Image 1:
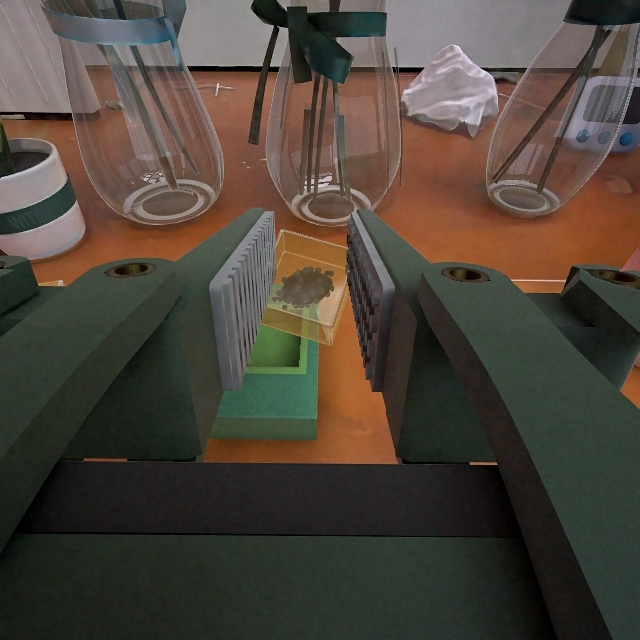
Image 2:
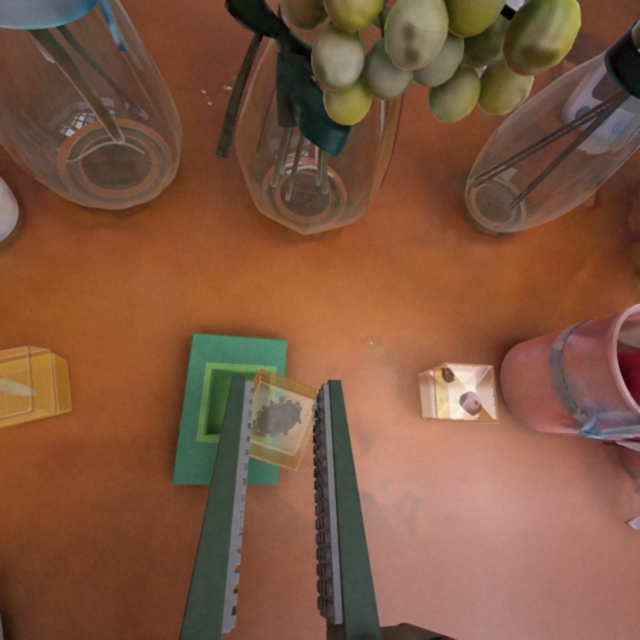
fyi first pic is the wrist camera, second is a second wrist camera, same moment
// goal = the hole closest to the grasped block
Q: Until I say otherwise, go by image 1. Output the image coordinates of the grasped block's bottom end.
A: (306, 296)

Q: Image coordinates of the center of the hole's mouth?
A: (266, 335)

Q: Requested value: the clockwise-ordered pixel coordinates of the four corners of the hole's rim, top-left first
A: (237, 308), (302, 309), (299, 367), (224, 366)

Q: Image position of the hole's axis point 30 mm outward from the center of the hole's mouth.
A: (257, 284)

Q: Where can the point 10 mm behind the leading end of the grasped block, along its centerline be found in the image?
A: (305, 283)

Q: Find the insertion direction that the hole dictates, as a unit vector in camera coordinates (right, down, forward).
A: [-0.01, 0.68, 0.74]

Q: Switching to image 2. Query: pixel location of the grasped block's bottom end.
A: (276, 412)

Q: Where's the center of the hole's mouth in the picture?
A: (238, 402)

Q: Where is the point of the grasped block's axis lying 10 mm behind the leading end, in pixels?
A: (277, 421)

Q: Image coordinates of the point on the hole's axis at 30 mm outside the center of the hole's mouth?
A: (234, 400)

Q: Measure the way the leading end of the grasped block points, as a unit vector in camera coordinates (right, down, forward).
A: [-0.16, -0.08, 0.98]

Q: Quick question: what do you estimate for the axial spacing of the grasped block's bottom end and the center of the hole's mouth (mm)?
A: 28

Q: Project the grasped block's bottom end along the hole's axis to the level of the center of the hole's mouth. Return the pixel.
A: (273, 412)

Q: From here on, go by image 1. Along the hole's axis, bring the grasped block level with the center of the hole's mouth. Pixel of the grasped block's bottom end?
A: (307, 344)

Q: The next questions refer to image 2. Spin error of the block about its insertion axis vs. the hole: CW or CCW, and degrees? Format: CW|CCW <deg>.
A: CW 17

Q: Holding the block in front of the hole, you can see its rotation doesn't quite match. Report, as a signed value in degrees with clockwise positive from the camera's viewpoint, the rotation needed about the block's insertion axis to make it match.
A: -17 degrees

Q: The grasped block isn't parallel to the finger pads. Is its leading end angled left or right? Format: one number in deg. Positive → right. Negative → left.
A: 0

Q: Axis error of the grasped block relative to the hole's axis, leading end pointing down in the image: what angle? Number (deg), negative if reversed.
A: -20

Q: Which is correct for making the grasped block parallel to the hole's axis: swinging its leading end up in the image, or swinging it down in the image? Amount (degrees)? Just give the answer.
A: 20° down

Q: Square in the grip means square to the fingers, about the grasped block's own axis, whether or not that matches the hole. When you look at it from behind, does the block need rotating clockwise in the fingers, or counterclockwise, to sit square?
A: counterclockwise

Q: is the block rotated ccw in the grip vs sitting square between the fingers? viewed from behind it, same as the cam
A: no

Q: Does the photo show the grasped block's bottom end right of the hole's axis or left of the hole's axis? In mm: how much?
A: 18 mm right

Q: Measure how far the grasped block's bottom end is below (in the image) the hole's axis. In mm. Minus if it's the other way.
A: 5

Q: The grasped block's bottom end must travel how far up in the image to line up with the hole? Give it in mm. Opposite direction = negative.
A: 5

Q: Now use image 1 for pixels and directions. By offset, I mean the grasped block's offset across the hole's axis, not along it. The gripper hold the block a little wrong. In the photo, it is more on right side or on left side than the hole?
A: Right side

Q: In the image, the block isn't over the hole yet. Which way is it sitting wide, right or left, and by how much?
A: Right, 17 mm
